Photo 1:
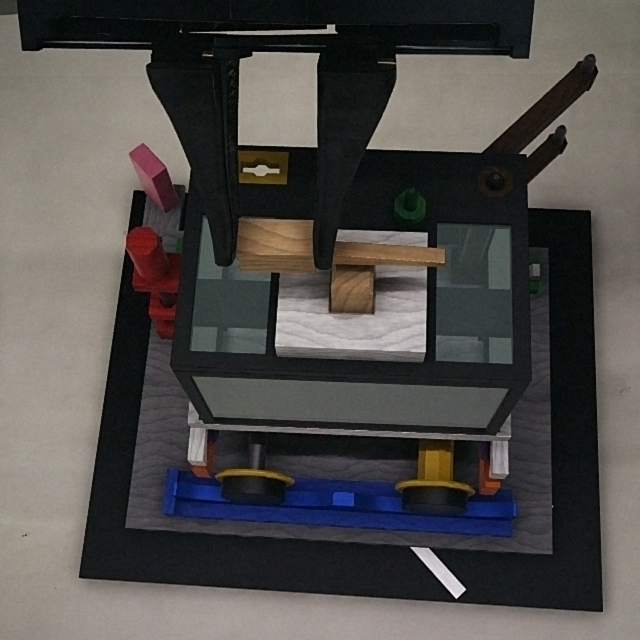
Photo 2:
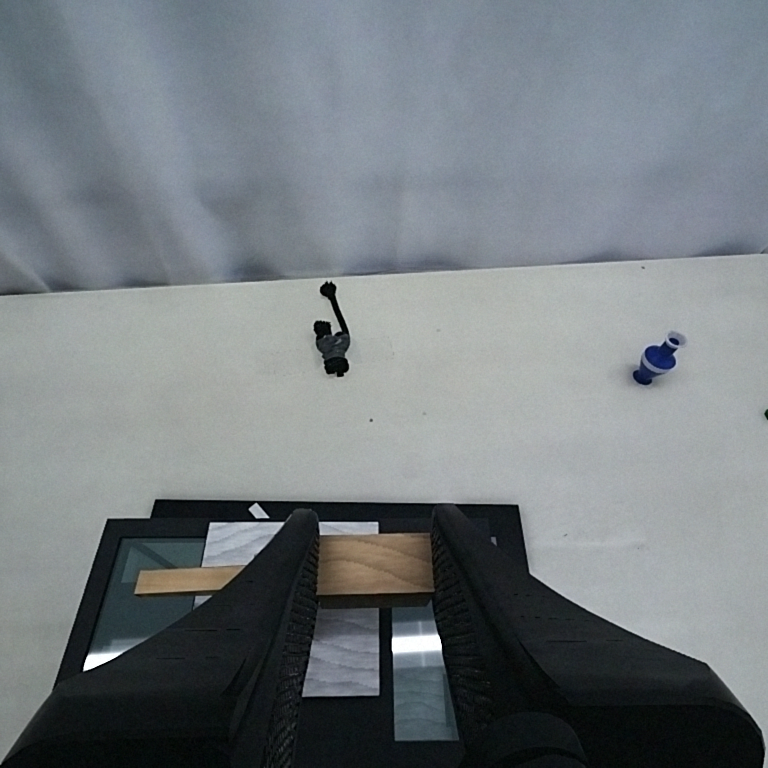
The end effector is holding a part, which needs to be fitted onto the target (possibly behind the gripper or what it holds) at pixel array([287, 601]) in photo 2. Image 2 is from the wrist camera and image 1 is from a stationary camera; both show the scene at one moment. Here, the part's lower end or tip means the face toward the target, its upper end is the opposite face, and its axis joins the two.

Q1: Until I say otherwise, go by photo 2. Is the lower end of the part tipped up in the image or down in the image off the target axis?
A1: Down
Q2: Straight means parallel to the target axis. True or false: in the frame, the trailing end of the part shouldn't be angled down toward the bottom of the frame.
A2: False
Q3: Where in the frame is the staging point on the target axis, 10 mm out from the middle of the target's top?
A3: (282, 596)
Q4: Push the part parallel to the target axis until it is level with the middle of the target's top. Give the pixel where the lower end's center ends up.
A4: (298, 601)
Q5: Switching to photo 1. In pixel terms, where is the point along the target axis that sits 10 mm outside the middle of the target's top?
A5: (352, 278)
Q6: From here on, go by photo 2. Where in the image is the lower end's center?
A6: (285, 582)
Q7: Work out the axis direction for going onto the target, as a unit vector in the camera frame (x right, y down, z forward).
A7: [-0.04, 0.55, 0.83]
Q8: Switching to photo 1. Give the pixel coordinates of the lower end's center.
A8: (342, 257)
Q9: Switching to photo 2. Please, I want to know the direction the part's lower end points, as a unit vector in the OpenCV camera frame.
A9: [-0.03, 0.58, 0.82]
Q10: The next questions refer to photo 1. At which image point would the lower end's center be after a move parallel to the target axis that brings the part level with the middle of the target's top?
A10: (343, 287)
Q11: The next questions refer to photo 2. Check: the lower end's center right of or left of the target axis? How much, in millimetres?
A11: Right, 3.8 mm
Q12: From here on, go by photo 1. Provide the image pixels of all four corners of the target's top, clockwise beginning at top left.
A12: (282, 226), (428, 231), (426, 352), (273, 346)
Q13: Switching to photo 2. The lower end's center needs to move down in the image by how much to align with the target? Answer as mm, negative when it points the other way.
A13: 0.0
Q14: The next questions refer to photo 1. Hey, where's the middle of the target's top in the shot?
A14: (352, 288)
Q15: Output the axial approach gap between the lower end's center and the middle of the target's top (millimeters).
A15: 31.6 mm
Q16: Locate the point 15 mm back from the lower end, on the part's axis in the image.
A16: (342, 241)
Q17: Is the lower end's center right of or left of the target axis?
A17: Left
